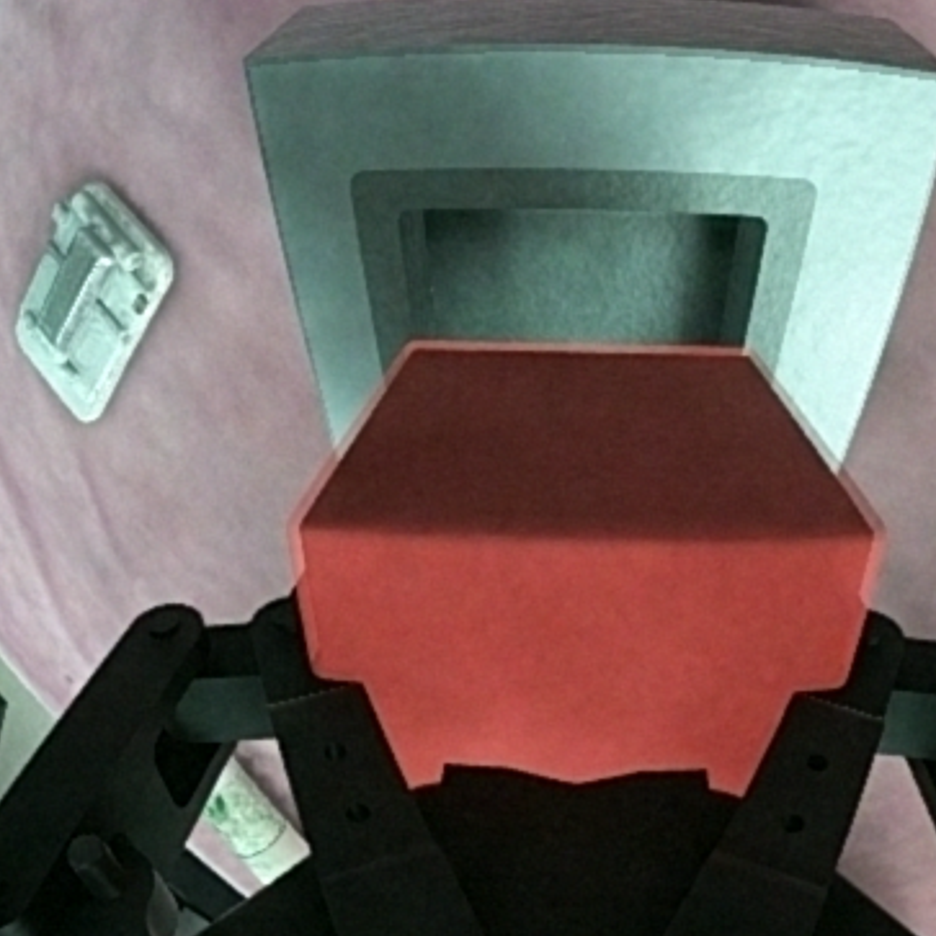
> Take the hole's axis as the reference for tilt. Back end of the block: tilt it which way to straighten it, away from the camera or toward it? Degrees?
Away from the camera, 22°

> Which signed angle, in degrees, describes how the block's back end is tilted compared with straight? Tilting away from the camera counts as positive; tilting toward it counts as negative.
-22°

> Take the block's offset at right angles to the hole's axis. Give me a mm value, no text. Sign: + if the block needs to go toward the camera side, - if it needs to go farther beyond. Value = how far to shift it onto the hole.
18.7
